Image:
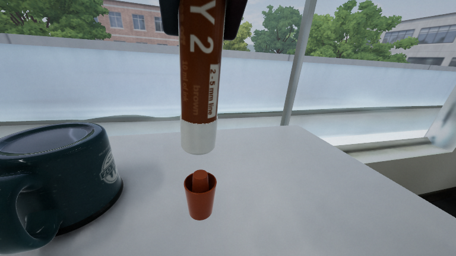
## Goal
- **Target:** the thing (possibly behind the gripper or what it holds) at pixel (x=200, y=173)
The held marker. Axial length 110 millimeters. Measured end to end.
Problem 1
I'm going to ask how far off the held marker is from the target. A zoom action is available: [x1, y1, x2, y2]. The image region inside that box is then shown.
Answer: [130, 80, 260, 210]
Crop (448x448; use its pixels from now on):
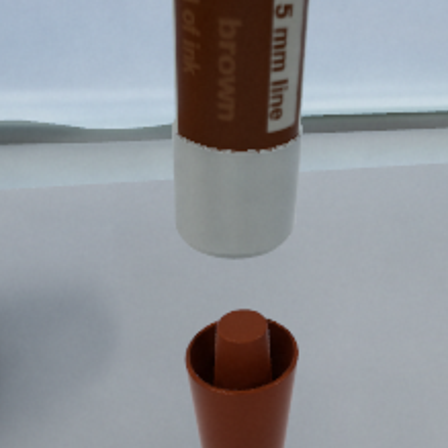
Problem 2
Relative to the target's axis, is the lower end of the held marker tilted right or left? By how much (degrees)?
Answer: 2 degrees left
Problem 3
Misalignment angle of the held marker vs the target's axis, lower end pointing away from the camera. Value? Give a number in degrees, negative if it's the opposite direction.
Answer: 4
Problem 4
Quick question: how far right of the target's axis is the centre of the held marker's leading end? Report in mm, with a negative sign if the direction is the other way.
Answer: -0.7
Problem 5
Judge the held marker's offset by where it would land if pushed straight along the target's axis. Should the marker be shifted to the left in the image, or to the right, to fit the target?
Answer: It should be shifted to the right.
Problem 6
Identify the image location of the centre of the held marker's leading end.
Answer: [236, 226]
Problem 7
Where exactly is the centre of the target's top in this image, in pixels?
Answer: [242, 324]
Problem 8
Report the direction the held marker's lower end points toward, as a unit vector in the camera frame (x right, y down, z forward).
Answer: [-0.10, 0.89, 0.45]
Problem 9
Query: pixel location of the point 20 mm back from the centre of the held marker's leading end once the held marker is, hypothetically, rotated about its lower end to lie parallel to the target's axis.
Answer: [233, 98]
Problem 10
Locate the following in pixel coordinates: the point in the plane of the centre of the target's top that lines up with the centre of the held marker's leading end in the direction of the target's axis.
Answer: [238, 324]
